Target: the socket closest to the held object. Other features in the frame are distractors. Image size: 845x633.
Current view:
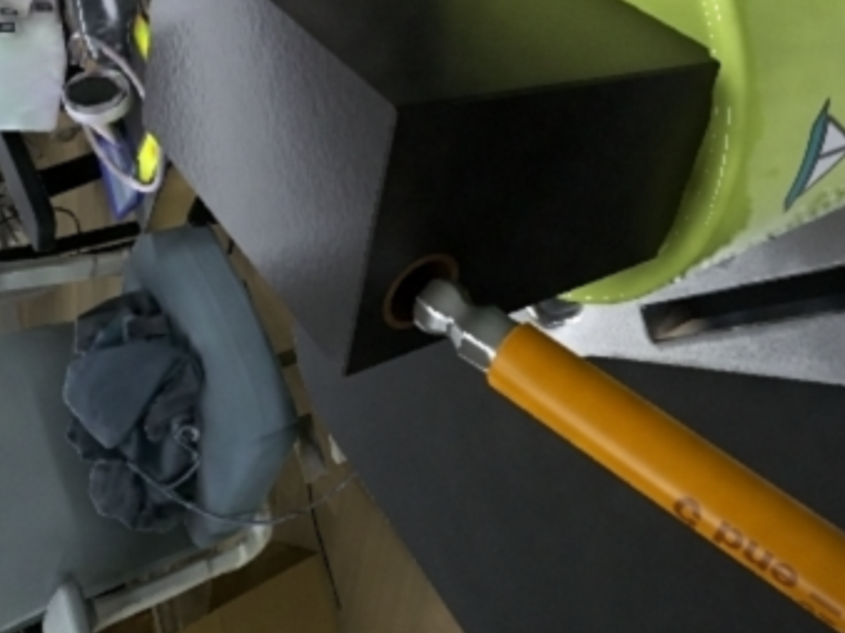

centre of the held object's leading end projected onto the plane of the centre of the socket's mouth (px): (416, 285)

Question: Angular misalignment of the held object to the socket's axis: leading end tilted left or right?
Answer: left
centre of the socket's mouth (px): (421, 291)
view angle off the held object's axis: 69°

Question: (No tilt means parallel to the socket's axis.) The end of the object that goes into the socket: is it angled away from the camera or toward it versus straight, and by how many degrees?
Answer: Toward the camera, 15°

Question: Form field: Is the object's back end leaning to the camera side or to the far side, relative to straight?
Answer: The back end leans 15° to the far side.
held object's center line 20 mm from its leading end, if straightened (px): (538, 412)
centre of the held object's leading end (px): (426, 295)
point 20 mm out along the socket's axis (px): (530, 405)

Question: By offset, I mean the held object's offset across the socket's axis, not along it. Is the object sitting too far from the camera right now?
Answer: No
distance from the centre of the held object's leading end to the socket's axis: 1.6 mm
